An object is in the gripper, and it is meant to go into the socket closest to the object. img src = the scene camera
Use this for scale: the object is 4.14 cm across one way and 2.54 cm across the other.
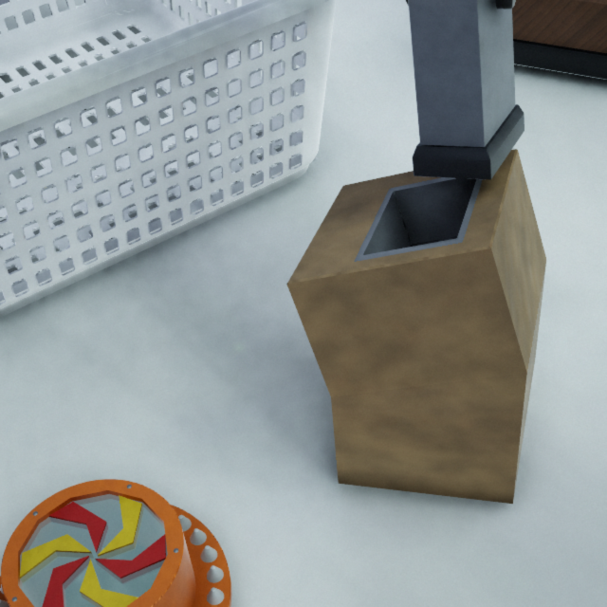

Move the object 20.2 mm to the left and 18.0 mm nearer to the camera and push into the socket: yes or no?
No. Tilt the object's back end 11 degrees to the left and 2 degrees further from the camera, pivoting on its leading end. Roll it 8 degrees anticlockwise, as seen from its back end. Then make that move, and slide it straight in.

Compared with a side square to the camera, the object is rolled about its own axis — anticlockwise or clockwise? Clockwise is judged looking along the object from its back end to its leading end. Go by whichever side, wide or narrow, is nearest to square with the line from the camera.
Clockwise
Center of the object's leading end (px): [470, 153]
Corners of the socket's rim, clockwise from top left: [393, 191], [478, 174], [457, 238], [362, 255]
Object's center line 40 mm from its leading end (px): [463, 32]
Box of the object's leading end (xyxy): [413, 129, 524, 180]
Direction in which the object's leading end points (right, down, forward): [0.13, 0.86, 0.49]

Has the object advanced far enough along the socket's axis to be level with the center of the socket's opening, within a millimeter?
No
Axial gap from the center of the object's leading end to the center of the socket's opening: 7.9 mm
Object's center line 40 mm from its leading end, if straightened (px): [437, 37]
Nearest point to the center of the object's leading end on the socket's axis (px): [415, 191]
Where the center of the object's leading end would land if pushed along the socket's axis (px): [476, 174]
